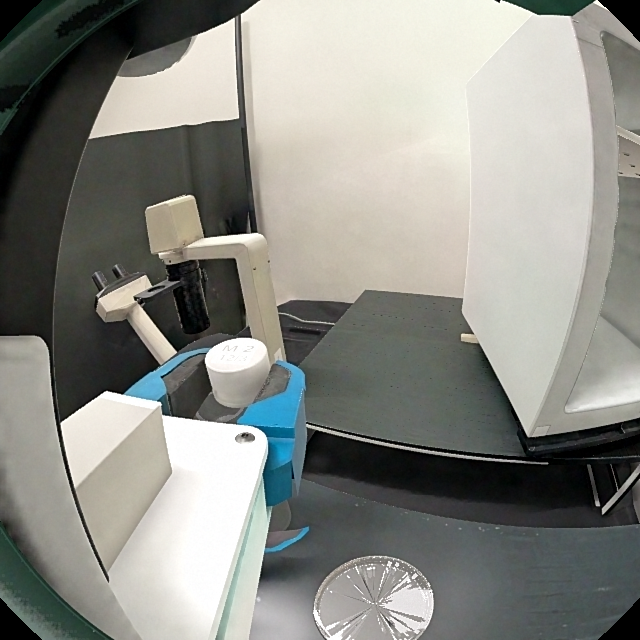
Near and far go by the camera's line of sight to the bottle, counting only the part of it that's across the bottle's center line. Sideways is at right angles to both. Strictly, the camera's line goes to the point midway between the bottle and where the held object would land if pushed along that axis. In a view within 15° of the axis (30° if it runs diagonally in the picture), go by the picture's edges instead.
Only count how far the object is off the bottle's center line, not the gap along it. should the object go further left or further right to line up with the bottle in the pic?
further left

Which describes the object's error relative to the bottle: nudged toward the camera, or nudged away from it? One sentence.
It's nudged away from the camera.
